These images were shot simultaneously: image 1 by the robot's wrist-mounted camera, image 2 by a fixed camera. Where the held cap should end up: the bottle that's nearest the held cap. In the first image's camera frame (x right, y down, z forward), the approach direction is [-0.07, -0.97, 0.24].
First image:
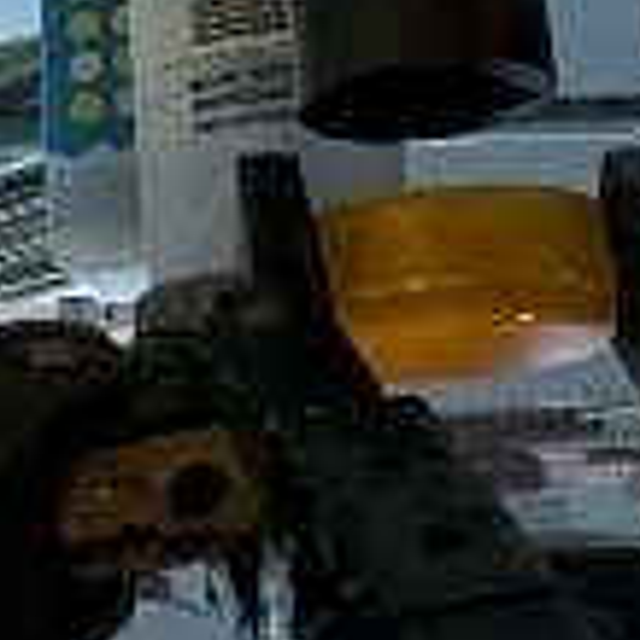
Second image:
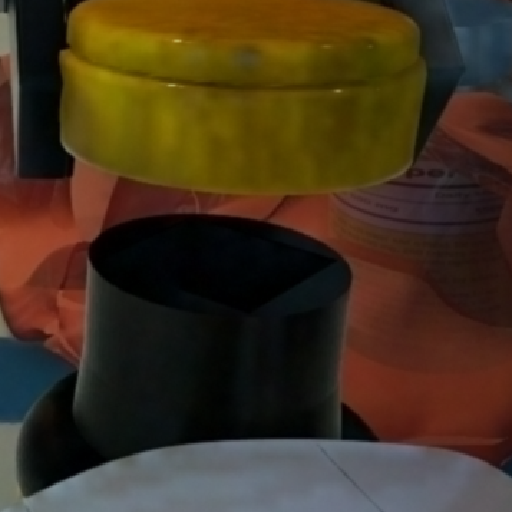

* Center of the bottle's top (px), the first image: (427, 105)
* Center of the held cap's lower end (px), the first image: (438, 233)
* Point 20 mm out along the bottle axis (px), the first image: (445, 263)
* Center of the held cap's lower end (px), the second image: (232, 141)
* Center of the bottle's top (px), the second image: (218, 259)
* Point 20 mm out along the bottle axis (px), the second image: (230, 101)
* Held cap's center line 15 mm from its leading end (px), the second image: (240, 13)
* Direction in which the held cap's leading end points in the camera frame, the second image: [-0.01, 0.96, 0.26]
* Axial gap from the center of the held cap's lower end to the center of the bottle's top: 0.0158 m
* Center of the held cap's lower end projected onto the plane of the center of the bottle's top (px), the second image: (222, 266)
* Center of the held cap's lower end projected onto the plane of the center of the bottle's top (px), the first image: (424, 111)

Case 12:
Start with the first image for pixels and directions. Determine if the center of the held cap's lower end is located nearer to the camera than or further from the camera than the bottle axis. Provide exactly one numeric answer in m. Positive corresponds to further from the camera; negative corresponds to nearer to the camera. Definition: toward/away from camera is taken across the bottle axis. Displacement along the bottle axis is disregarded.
0.0022

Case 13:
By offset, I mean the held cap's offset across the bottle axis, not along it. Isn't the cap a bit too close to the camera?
No

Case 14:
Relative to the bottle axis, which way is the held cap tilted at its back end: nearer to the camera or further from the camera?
Nearer

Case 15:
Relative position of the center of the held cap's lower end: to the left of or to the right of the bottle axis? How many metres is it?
Left, 0.0004 m
